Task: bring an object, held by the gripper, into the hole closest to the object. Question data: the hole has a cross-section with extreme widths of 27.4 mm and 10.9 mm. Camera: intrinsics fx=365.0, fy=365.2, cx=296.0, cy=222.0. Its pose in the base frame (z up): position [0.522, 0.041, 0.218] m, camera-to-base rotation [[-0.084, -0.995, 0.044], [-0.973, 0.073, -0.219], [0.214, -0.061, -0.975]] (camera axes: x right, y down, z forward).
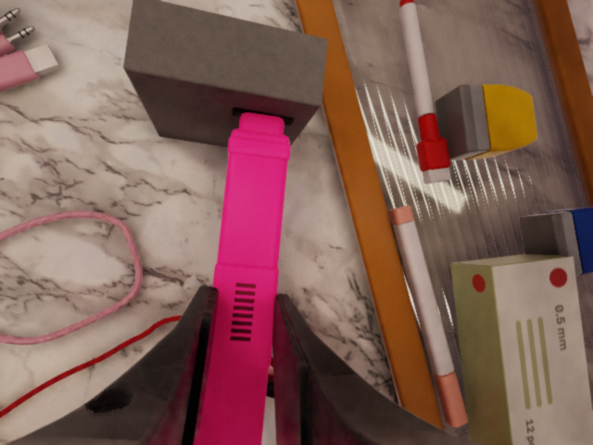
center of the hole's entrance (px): (263,116)
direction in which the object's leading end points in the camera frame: [0.09, -0.99, 0.10]
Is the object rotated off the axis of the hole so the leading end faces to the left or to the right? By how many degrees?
0.5 degrees left
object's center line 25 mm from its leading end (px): (257,171)
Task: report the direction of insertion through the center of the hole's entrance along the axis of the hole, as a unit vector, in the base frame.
[0.98, -0.19, 0.00]
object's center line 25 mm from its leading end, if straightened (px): (256,171)
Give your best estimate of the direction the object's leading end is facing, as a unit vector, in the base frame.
[0.98, -0.18, -0.02]
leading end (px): (262,115)
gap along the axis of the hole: 0.1 mm
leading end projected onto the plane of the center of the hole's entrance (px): (262,115)
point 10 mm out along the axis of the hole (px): (260,138)
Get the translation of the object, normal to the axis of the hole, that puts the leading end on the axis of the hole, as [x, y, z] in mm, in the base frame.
[-0.1, -0.3, -1.8]
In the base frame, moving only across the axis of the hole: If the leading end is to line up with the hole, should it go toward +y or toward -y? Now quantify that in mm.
0.3 mm -y
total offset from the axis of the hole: 1.8 mm
